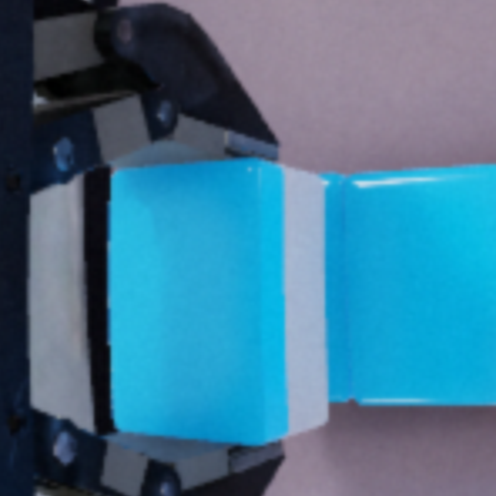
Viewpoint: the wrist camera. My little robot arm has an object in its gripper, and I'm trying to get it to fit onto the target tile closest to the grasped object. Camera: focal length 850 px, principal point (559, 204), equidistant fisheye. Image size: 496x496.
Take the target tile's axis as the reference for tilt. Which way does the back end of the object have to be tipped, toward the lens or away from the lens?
Toward the lens
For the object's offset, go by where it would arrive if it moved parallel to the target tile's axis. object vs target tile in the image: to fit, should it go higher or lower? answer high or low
high
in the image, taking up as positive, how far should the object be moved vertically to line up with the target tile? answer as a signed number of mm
+2.1 mm
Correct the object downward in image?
No
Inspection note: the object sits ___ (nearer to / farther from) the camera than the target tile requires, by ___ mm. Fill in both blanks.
Nearer to, 1.9 mm
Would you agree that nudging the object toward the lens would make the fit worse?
Yes
